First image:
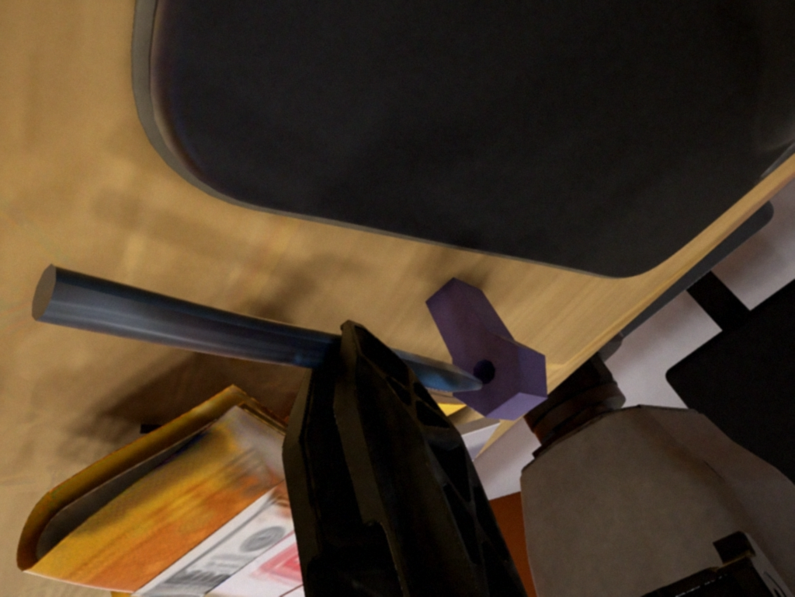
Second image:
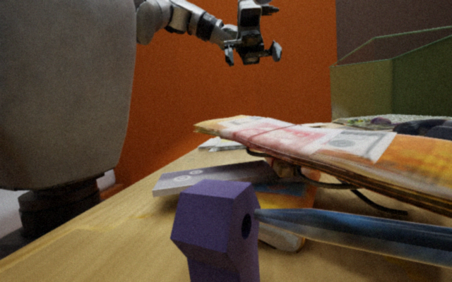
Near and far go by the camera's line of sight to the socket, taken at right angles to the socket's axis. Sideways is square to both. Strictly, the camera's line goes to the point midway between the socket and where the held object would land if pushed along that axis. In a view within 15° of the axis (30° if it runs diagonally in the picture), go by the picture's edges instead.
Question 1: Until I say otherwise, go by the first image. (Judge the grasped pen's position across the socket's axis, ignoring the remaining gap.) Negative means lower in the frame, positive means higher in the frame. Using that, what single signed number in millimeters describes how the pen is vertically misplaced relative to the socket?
-5 mm
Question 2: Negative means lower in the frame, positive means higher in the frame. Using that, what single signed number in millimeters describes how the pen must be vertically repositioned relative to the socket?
+5 mm
